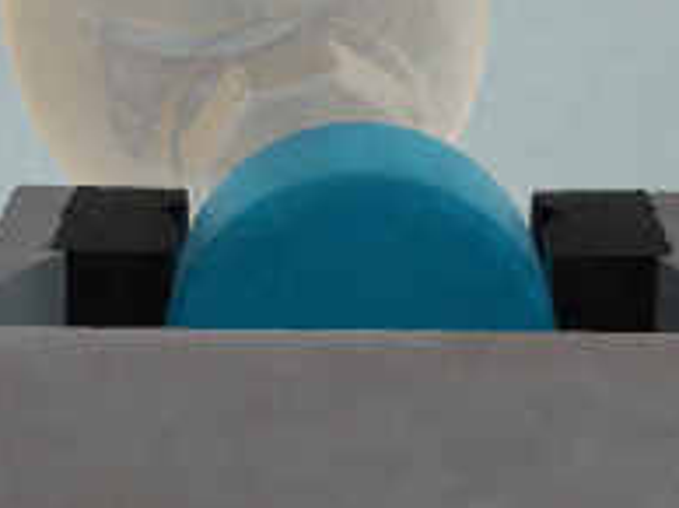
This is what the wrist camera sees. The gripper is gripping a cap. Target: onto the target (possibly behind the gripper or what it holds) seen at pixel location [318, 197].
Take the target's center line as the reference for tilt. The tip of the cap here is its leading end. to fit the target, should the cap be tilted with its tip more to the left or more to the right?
left
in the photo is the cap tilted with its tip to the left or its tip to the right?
right
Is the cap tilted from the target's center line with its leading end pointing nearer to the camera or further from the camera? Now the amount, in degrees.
Further, 3.9°
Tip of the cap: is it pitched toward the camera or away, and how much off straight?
Away, 3.9°
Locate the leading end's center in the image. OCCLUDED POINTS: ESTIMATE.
(358, 293)
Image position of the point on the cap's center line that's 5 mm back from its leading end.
(359, 318)
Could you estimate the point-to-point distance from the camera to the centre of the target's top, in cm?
18.3 cm
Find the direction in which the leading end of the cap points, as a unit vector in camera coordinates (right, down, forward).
[-0.01, -0.12, 0.99]
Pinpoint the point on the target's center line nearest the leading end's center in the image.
(353, 294)
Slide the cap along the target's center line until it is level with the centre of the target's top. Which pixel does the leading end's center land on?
(322, 197)
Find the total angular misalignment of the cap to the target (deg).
8.4°
